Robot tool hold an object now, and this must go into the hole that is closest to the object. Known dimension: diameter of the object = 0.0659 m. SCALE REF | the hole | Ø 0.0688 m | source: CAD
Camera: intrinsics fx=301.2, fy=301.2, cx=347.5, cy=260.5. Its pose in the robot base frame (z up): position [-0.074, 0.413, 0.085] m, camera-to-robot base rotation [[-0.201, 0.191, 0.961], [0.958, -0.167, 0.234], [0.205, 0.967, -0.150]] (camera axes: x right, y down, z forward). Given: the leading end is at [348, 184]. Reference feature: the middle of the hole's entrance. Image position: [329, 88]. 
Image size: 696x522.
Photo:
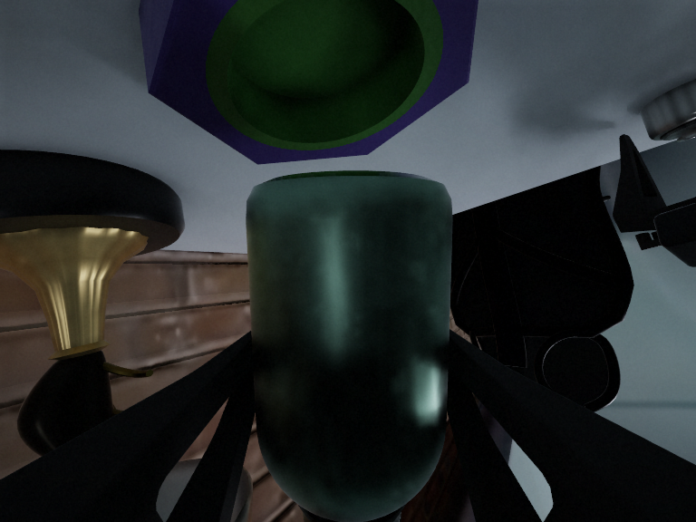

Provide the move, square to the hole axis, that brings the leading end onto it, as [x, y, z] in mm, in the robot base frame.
[2.8, 1.4, 0.0]
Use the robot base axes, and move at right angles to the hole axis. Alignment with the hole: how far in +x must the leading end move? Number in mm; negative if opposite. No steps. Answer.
3
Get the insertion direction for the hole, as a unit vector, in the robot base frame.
[0.00, 0.00, -1.00]
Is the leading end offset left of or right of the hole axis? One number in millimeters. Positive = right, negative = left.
-1
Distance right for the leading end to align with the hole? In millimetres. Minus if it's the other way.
1
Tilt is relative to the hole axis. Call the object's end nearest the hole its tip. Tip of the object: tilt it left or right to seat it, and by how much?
Left by 12°
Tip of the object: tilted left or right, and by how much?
Right by 12°
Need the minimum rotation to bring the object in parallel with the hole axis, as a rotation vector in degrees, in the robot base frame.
[-7, -18, 0]
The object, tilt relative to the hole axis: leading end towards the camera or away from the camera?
towards
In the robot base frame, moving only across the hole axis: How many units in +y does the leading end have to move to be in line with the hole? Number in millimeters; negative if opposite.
1
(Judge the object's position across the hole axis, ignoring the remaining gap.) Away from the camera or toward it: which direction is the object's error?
Toward the camera.
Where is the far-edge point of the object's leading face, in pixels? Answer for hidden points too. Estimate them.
[354, 193]
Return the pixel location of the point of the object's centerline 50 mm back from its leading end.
[350, 330]
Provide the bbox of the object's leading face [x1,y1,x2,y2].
[256, 167, 440, 193]
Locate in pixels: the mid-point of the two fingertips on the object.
[350, 341]
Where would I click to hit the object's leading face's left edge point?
[261, 185]
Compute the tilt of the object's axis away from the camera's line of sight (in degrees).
83°
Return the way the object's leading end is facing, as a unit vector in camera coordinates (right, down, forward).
[-0.01, -0.99, -0.12]
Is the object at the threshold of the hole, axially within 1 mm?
no
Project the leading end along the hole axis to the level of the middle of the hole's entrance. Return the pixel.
[326, 82]
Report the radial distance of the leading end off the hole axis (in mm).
3 mm
